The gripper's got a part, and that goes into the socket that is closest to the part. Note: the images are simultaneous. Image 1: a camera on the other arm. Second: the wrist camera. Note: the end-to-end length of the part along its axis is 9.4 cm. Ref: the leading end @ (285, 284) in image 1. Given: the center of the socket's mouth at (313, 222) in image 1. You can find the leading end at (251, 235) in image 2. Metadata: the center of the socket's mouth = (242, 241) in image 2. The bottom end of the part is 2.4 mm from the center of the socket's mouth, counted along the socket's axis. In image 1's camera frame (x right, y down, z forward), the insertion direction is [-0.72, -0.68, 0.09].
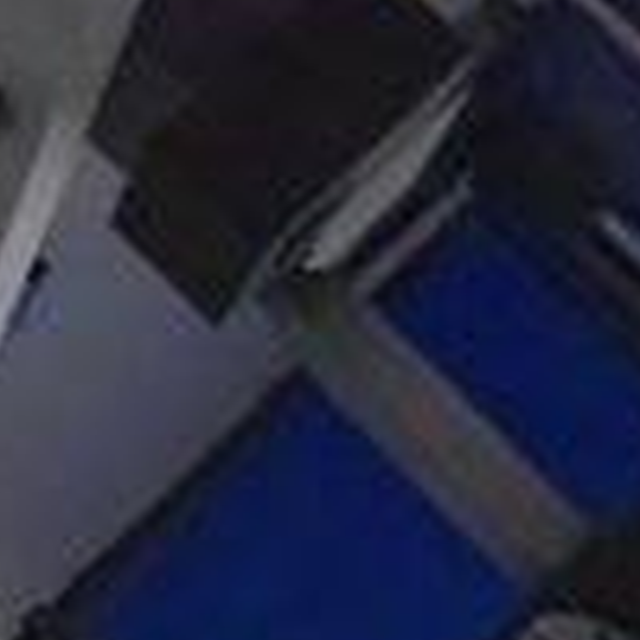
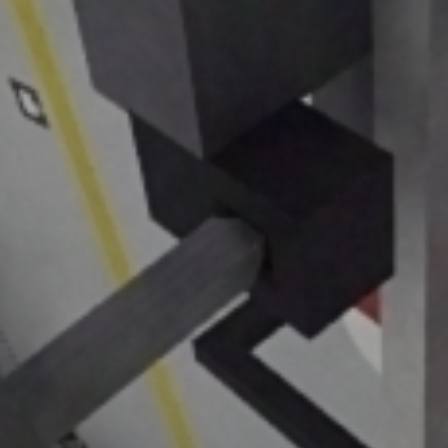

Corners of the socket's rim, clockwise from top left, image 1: (291, 235), (356, 174), (334, 210), (271, 270)
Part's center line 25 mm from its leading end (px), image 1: (423, 422)
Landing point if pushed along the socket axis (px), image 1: (271, 271)
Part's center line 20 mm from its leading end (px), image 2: (155, 311)
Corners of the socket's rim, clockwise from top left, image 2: (213, 197), (266, 234), (272, 285), (221, 247)
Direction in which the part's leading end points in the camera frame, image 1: [-0.71, -0.70, 0.12]
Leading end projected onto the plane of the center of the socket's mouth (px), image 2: (263, 227)
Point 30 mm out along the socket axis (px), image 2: (99, 346)
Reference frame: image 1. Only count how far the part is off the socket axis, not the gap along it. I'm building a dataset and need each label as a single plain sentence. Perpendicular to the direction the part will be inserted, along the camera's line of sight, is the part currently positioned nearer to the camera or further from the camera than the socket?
It is positioned further from the camera.
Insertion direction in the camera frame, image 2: [0.80, -0.54, 0.28]
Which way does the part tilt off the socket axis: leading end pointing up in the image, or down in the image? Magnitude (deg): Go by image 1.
1° up
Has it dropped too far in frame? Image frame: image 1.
Yes
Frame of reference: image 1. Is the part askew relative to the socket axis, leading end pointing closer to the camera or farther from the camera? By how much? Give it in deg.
1° farther
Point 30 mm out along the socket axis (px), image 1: (484, 385)
